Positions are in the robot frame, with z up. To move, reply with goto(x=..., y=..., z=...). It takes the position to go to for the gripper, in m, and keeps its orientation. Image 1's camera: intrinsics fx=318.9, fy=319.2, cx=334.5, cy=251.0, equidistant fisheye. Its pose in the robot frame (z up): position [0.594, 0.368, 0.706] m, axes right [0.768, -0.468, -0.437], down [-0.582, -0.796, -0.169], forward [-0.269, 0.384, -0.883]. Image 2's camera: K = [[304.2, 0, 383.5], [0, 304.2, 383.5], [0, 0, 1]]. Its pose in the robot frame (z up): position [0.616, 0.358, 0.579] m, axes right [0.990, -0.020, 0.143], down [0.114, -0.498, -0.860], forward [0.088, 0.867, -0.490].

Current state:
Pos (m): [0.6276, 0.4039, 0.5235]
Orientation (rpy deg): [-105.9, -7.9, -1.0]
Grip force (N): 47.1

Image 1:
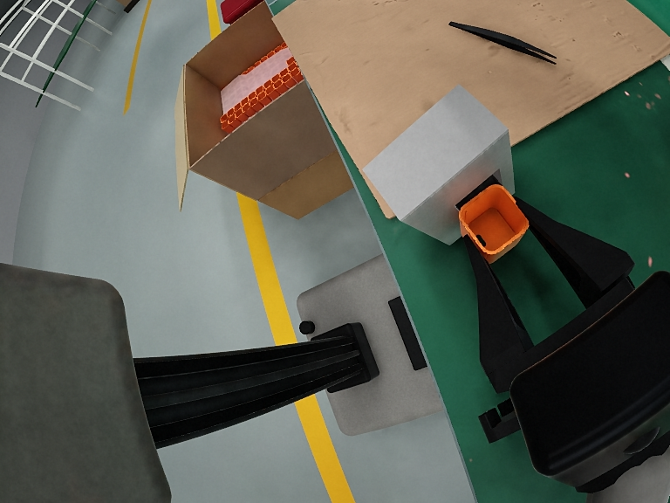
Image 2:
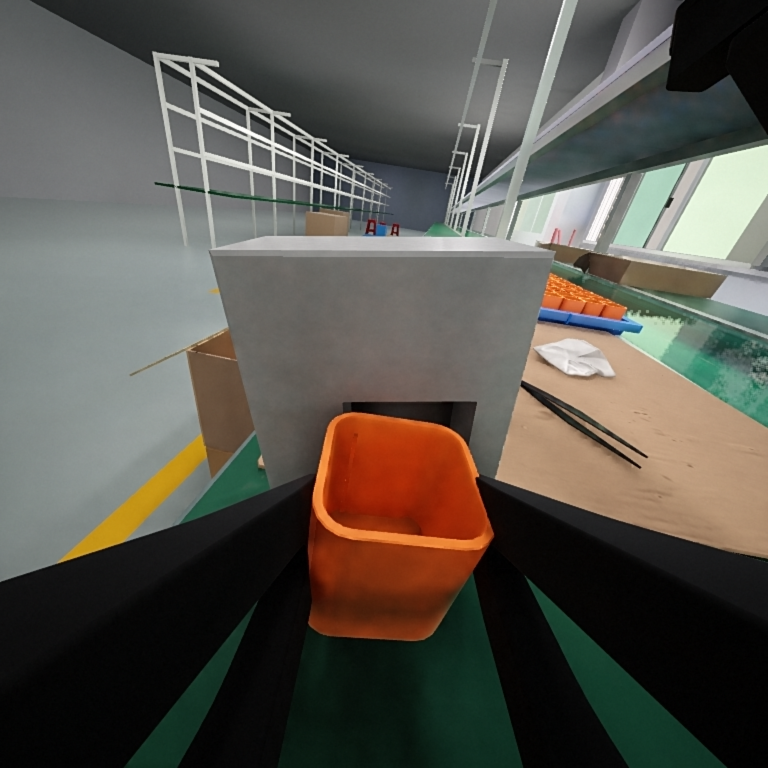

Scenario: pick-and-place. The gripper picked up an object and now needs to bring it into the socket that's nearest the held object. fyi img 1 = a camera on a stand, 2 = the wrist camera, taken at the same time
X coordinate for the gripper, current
0.6276
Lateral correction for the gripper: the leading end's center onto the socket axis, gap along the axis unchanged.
goto(x=0.6336, y=0.4039, z=0.5263)
